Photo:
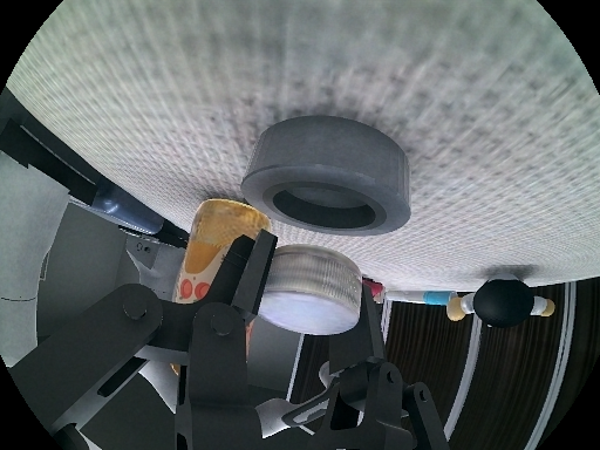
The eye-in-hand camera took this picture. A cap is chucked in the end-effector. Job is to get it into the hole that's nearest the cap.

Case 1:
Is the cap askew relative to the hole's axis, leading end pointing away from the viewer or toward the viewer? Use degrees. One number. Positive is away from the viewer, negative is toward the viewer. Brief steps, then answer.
If it were straight, the cap would be seen about 87° from end-on
It's seen about 58° from end-on
Its rear end leans 87 - 58 = 29° toward the viewer, so its leading end points away from the viewer
So: 29

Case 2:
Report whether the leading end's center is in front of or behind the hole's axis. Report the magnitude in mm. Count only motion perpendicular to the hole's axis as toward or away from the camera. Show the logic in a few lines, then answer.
Leading end at (311,276), hole at (323,211)
Gap along the axis ≈ 26.0 mm
Pushed straight in, it lands at (322,215)
Its miss has a component of 3.4 px away from the viewer
Scale that way ≈ 0.82 px/mm
Offset = 3.4 / 0.82 = 4.1 mm
So: 4.1 mm behind
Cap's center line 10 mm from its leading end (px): (306,298)
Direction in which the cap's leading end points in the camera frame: [0.19, -0.69, 0.69]
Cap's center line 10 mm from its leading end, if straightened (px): (306,301)
